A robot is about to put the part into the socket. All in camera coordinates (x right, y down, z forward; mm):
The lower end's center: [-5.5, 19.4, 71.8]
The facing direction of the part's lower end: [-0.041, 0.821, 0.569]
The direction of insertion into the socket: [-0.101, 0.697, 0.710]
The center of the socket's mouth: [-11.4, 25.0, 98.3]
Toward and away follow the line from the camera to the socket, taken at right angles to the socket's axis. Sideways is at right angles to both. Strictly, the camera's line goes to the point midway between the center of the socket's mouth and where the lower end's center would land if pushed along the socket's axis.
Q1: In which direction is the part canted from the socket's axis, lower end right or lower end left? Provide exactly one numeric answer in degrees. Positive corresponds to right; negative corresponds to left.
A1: 3

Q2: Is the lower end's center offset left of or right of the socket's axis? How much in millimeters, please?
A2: Right, 3.4 mm

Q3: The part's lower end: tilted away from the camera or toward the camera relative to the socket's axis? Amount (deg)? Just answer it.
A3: Toward, 11°

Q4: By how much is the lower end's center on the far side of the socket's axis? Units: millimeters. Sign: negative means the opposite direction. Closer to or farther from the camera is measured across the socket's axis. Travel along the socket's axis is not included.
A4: -14.7
